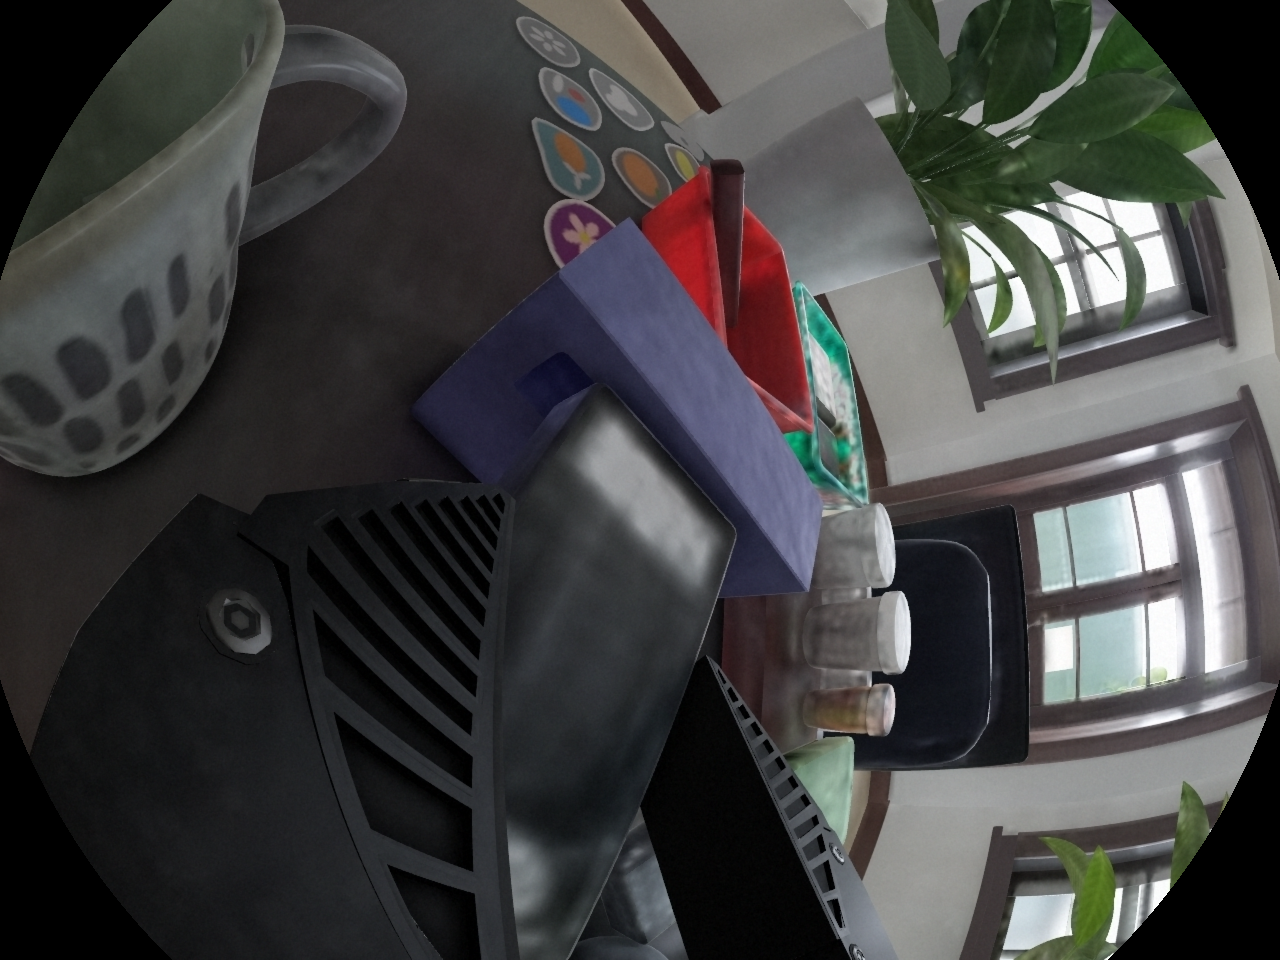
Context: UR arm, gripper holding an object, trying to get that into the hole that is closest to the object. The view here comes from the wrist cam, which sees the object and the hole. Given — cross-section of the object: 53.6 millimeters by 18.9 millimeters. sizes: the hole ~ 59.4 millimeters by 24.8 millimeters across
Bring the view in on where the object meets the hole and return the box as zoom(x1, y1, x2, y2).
zoom(270, 230, 1000, 960)
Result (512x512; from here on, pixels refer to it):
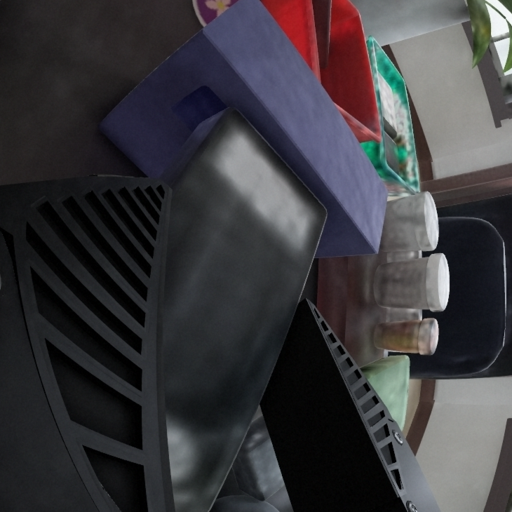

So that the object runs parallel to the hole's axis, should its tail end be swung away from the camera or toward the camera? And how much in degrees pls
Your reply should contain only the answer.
1 deg away

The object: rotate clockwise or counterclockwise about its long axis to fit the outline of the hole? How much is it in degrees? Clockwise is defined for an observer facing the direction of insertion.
1 deg clockwise

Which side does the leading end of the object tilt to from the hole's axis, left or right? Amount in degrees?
0 deg

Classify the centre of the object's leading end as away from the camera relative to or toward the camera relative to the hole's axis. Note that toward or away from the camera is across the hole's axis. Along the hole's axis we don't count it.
toward

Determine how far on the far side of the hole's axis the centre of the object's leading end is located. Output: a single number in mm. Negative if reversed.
-3

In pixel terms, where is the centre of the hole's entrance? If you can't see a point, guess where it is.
(244, 156)

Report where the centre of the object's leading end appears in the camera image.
(268, 167)

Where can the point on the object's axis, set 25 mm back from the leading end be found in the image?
(240, 224)

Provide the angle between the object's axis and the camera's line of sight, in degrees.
51

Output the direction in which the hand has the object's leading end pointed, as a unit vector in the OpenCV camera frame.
[0.36, -0.71, 0.60]

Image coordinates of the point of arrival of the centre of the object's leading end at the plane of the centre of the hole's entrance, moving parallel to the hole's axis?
(270, 163)
